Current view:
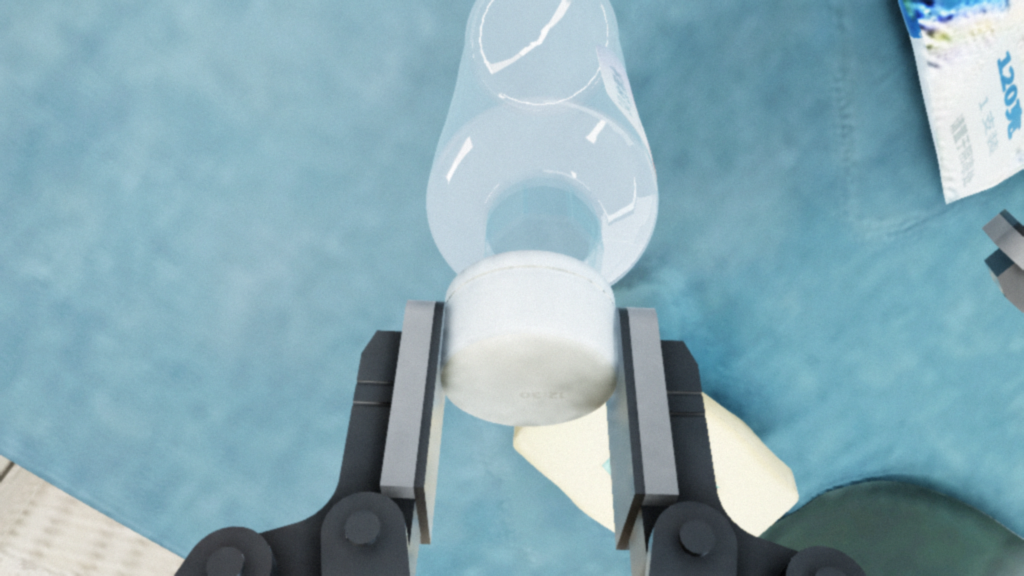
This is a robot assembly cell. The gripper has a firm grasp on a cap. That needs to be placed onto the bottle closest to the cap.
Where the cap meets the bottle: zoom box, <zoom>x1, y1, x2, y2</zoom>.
<zoom>400, 100, 730, 430</zoom>
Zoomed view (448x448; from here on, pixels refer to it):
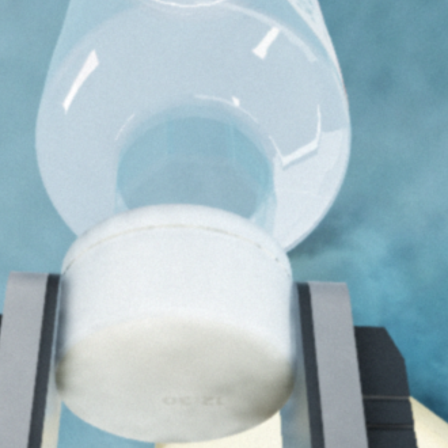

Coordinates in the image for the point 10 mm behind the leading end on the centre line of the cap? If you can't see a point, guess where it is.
(175, 337)

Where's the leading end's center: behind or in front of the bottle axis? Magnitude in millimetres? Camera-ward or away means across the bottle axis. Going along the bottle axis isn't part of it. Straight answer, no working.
3.4 mm in front

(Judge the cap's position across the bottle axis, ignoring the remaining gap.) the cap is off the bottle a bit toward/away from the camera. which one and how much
toward, 3.4 mm

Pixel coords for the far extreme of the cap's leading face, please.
(177, 341)

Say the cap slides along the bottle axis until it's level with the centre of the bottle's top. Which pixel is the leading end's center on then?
(176, 207)

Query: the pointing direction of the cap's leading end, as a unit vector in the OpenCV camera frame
[0.02, -0.79, 0.62]

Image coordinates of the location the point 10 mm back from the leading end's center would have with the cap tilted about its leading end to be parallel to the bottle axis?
(175, 318)

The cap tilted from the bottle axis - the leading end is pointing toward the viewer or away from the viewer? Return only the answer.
Toward

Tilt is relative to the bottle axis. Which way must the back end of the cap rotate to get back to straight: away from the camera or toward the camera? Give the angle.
Toward the camera, 21°

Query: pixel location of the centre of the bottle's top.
(193, 227)

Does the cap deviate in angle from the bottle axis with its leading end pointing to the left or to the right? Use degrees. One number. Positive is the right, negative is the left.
0

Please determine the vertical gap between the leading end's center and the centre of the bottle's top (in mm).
19.8

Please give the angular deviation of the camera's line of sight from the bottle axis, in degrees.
30

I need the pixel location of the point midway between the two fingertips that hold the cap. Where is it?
(174, 353)

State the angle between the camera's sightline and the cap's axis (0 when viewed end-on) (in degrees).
53

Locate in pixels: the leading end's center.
(176, 277)
